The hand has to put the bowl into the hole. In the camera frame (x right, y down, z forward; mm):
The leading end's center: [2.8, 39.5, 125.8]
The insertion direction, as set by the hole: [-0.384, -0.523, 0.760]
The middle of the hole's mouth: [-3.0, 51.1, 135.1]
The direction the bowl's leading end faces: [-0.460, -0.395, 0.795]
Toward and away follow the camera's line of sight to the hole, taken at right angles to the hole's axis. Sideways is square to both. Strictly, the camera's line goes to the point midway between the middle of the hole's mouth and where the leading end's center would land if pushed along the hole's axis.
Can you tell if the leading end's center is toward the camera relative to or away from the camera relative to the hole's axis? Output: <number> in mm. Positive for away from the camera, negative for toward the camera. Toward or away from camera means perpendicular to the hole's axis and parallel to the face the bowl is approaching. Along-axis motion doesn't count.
-13.0

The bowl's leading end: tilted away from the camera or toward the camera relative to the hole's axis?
away

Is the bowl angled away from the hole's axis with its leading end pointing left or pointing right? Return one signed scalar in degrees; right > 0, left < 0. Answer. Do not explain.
-7

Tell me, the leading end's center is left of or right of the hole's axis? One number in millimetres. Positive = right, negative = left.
8.8
